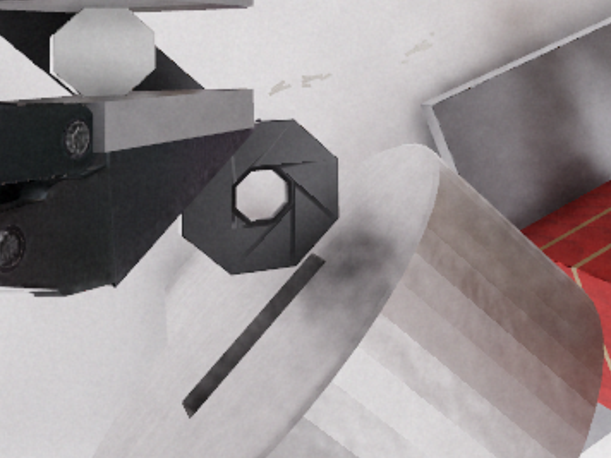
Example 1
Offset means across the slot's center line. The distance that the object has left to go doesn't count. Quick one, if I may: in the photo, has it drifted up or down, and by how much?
Up, 17.4 mm
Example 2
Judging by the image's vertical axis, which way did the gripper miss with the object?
Up
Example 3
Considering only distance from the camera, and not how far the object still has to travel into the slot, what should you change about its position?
Move it closer to the camera
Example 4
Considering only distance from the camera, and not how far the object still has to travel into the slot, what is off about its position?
It is too far from the camera
